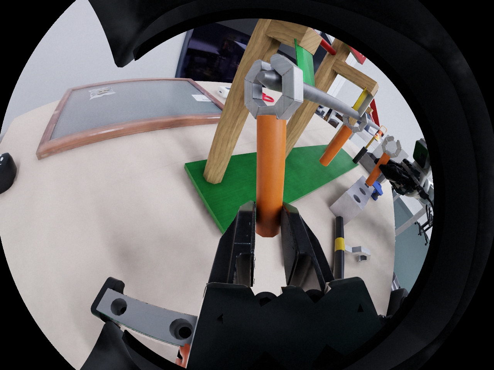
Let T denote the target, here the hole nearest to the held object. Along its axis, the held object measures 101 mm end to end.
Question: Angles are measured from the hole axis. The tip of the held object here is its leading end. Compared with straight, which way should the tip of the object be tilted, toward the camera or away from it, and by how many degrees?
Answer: Toward the camera, 10°
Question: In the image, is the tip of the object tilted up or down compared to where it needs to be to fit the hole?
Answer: down
